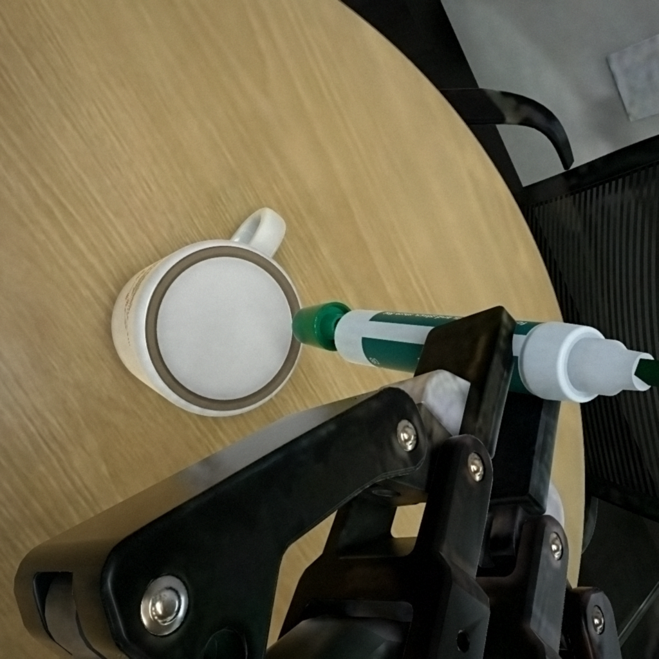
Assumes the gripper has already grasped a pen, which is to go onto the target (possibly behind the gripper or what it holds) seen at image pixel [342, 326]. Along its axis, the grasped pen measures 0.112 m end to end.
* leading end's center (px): (357, 336)
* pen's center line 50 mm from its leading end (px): (452, 348)
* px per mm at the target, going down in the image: 2.7
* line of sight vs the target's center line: 30°
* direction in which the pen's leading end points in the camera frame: [-0.47, -0.05, 0.88]
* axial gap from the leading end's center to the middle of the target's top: 21.2 mm
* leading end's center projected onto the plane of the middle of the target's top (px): (326, 334)
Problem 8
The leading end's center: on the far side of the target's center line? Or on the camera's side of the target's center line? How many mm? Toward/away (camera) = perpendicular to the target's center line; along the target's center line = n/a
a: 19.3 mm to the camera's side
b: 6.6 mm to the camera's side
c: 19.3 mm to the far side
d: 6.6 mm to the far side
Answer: b
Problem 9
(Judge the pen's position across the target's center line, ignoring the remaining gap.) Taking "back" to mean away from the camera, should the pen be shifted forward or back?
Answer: back
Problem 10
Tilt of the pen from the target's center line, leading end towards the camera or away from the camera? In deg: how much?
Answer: away, 1°
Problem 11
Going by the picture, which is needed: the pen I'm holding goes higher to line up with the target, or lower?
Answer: higher
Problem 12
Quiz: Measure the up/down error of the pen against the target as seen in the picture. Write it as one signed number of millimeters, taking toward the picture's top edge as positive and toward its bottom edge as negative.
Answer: -3.1 mm
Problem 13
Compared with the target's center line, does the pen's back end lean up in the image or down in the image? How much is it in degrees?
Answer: down, 2°
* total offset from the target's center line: 7.3 mm
